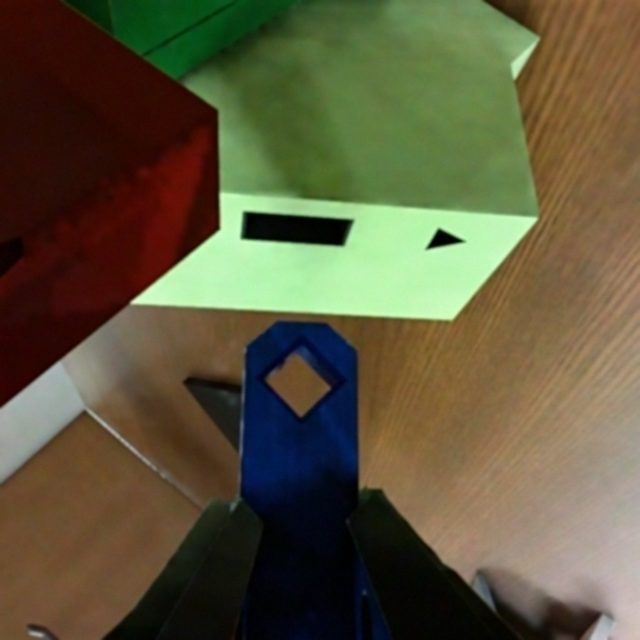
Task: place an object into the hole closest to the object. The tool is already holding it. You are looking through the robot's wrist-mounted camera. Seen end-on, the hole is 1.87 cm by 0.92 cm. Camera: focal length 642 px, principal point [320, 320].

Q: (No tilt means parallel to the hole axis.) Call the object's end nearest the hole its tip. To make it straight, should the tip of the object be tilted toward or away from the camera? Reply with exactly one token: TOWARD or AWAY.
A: AWAY

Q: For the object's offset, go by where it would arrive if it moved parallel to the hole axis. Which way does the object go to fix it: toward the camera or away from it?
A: Away from the camera, 3 mm.
